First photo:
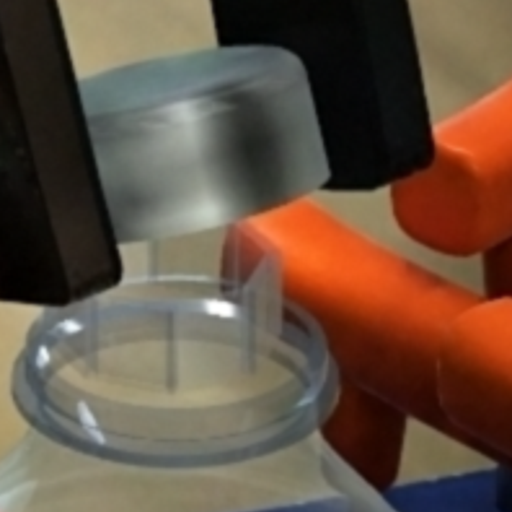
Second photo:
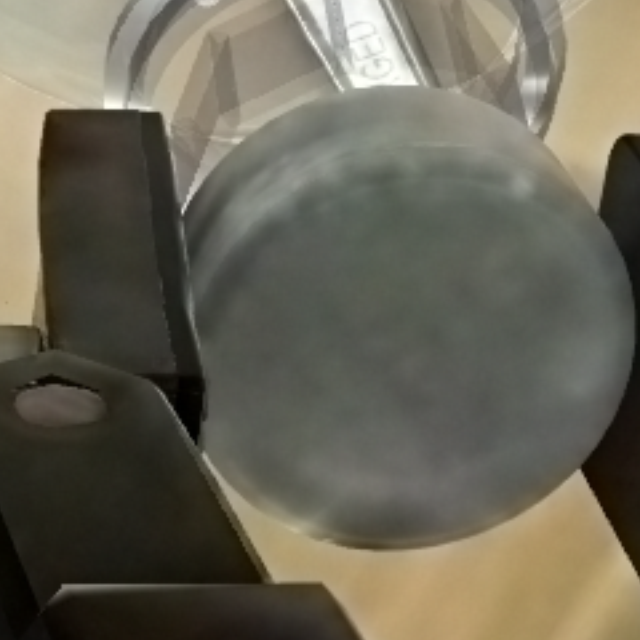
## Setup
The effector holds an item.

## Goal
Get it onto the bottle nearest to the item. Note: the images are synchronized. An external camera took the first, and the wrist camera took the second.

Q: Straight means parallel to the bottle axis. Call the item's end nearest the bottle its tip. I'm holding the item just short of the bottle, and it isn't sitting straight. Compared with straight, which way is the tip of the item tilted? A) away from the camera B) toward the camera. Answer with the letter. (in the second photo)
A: A
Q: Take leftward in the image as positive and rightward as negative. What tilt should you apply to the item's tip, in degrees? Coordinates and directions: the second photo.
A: -4°
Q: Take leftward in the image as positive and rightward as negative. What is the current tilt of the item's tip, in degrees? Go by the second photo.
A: 4°
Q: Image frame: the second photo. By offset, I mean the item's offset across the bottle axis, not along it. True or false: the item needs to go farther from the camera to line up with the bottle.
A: False
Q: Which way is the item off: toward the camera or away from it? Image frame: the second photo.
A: Away from the camera, 2.6 mm.
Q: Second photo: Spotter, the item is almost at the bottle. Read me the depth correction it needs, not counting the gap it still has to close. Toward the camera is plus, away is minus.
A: +2.6 mm
